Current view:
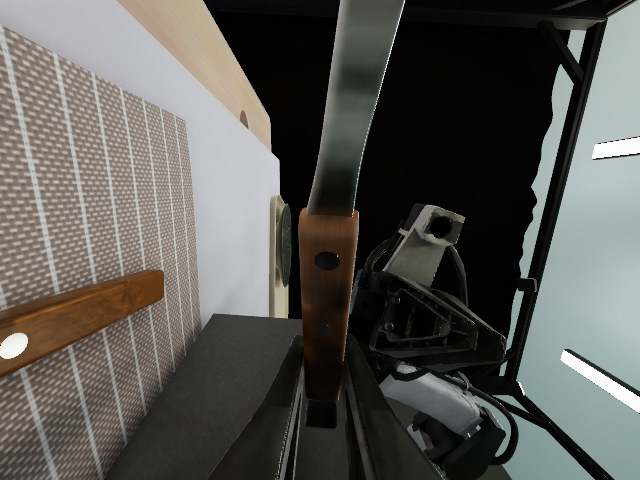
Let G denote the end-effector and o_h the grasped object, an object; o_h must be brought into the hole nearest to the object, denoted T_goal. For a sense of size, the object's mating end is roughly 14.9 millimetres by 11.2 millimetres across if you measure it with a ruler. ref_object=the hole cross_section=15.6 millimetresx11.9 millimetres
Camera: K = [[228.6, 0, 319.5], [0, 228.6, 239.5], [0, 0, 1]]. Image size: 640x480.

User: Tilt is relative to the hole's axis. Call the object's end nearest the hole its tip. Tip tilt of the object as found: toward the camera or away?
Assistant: As found, the tip is tilted 12° away from the camera.
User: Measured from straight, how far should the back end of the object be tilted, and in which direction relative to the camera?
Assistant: 12°, away from the camera
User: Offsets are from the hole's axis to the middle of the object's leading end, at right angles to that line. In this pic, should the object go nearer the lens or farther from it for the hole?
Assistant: Nearer
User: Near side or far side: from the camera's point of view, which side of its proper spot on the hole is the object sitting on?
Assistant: Far side
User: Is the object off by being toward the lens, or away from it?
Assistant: Away from the lens, 1 mm.
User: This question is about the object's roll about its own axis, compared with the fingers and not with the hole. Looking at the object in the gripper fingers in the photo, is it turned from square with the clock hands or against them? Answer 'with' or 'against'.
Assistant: with
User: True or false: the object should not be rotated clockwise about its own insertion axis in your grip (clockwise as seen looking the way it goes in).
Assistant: True
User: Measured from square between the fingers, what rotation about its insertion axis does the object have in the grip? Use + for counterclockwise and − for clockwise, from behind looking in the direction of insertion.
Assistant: -5°
